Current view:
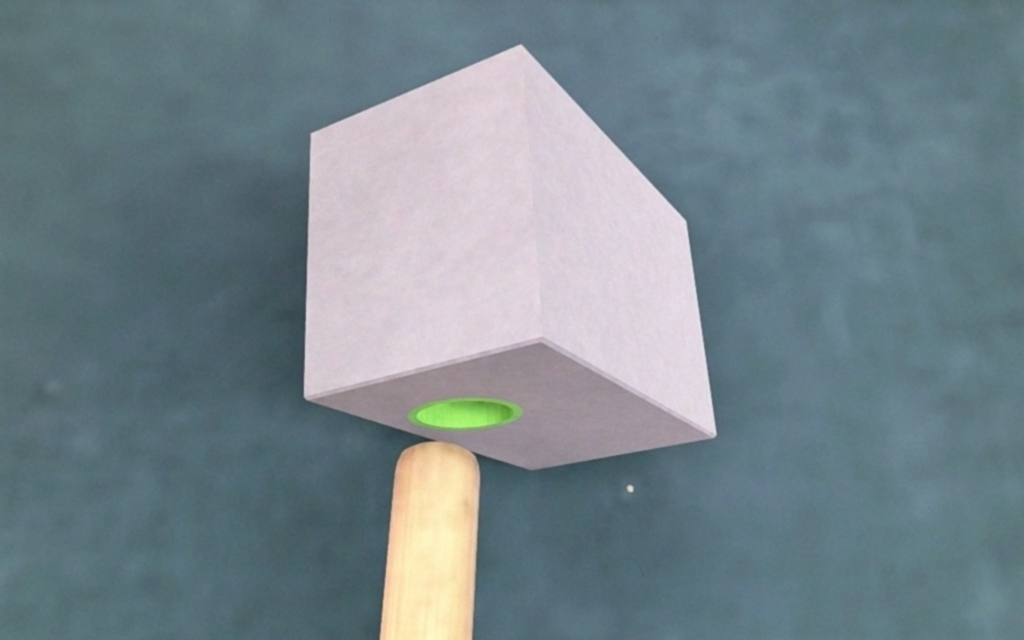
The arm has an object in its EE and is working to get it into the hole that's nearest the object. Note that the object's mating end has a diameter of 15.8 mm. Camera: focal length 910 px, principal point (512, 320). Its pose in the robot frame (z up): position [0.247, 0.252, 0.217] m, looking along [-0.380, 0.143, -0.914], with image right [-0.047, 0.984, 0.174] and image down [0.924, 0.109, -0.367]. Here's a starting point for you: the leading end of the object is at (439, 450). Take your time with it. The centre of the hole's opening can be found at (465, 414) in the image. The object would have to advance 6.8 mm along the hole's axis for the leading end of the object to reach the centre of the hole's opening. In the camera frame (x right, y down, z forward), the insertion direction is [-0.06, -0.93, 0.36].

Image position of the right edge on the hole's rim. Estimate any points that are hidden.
(514, 412)

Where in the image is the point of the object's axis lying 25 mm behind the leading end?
(428, 586)

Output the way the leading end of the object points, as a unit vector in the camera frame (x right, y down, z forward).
[0.03, -0.86, 0.50]

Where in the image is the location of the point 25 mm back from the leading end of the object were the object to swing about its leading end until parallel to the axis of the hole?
(443, 590)

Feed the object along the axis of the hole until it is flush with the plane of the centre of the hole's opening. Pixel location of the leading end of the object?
(438, 415)

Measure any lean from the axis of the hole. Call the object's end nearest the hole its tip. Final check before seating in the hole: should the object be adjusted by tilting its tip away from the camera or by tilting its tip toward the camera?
It should be adjusted by tilting its tip 9° toward the camera.

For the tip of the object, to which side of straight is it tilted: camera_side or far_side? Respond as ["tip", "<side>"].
["tip", "far_side"]

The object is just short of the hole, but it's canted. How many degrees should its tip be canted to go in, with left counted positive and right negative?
+6°

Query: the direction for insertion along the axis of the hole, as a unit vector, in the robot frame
[-0.99, -0.11, 0.00]

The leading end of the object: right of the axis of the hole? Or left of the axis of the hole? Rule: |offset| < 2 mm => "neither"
left

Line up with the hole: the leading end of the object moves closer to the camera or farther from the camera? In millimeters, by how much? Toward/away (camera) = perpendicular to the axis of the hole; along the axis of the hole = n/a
farther, 0.5 mm

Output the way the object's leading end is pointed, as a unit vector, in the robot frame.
[-0.99, 0.01, -0.14]
